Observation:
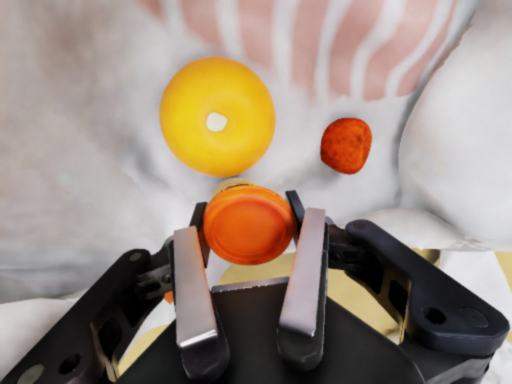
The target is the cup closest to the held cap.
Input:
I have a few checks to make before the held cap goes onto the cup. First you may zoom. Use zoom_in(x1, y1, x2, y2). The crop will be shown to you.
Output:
zoom_in(170, 140, 340, 310)
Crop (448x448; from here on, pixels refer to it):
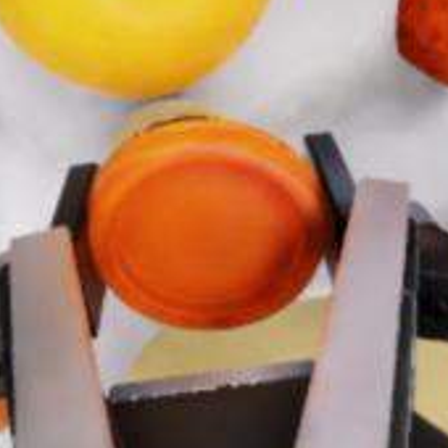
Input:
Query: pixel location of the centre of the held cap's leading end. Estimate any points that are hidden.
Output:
(207, 222)
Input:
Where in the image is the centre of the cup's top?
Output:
(191, 193)
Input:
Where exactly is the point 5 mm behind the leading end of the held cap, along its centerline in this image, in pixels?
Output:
(208, 235)
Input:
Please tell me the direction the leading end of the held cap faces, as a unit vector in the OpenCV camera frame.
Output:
[-0.03, -0.44, 0.90]
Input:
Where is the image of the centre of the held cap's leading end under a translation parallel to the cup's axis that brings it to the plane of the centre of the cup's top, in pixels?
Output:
(192, 177)
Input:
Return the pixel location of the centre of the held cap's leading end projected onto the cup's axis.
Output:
(207, 241)
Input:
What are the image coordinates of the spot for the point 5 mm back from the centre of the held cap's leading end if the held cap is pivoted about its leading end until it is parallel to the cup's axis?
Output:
(211, 233)
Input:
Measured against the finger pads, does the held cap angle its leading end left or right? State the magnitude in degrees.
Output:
Right, 2 degrees
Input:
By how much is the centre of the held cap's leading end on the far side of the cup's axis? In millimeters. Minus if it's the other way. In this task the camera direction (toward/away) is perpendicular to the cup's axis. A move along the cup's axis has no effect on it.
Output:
-4
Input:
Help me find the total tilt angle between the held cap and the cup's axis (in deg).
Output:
10 degrees
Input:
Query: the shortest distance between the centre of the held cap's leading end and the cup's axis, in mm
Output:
5 mm
